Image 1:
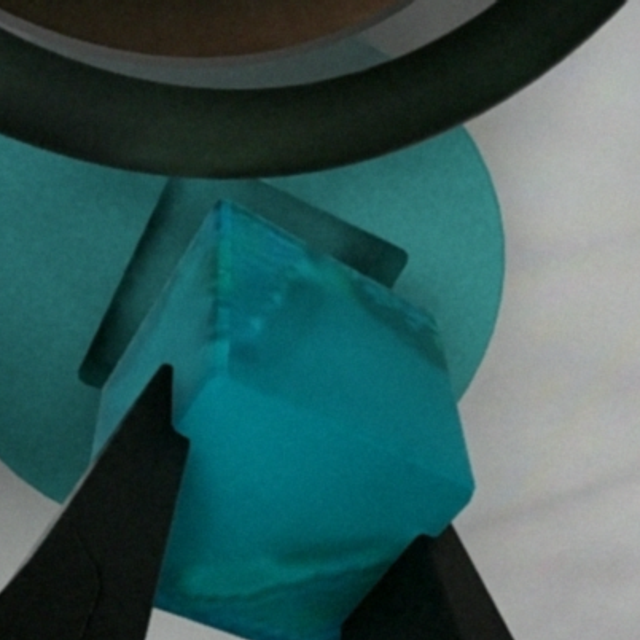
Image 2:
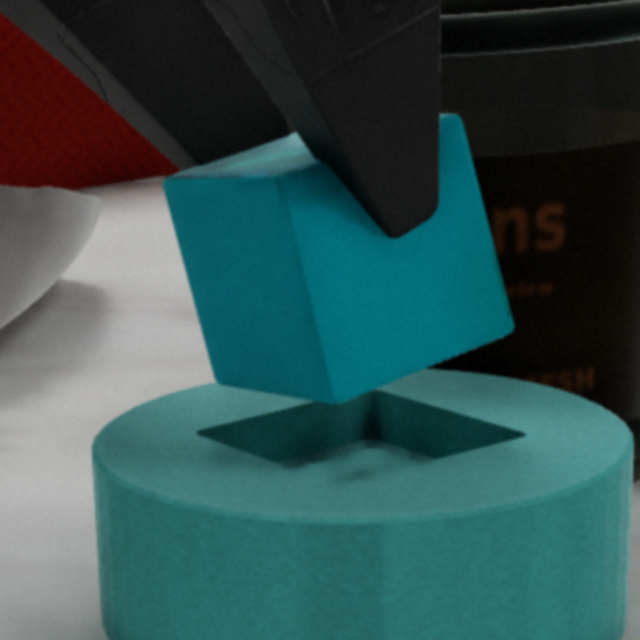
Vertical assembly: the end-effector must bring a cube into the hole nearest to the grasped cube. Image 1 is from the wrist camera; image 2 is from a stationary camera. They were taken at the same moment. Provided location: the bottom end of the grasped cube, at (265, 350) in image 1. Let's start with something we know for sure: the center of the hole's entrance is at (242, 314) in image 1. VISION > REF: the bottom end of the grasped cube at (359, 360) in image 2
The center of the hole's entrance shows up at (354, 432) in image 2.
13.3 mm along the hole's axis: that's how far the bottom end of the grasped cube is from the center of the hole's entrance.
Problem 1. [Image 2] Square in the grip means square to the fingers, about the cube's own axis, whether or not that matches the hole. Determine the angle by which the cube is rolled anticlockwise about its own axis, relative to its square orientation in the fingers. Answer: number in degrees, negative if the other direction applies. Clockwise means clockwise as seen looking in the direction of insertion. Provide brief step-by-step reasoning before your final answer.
Across its leading end, its midline runs from (268, 397) to (446, 325)
Square in the fingers, that would run from (270, 397) to (443, 325)
So it's rolled about 2° clockwise
Final answer: -2
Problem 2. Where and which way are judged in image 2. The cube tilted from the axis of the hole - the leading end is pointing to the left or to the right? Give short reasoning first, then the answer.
Leading end at (359, 360)
30 mm back along its center line: (323, 195)
If it were straight, that would be at (357, 190)
The difference has a component of 34.1 px to the left
At about 5.94 px/mm, that's 34.1 / 5.94 = 5.7 mm
Its back end leans asin(5.7 / 30) = 11° that way, so its leading end points to the right
Final answer: right
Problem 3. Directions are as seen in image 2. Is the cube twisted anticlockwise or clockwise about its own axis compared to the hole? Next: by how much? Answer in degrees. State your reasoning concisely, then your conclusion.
Across its leading end, its midline runs from (268, 397) to (446, 325)
Matched to the hole, that would run from (270, 397) to (442, 325)
So it's rolled about 3° clockwise
Final answer: 3° clockwise
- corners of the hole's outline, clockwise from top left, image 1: (186, 144), (412, 253), (289, 452), (66, 377)
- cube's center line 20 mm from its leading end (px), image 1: (271, 431)
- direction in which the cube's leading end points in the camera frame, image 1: [-0.12, -0.59, 0.80]
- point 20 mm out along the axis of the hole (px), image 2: (353, 323)
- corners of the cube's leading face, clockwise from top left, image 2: (209, 386), (380, 318), (520, 332), (334, 409)
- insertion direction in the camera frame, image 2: [0.07, 0.95, 0.30]
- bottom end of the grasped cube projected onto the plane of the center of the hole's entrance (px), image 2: (359, 432)
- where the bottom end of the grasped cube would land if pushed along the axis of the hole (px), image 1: (248, 312)
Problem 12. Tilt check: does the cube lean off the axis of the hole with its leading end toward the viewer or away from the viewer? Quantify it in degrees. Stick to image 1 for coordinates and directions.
1° toward
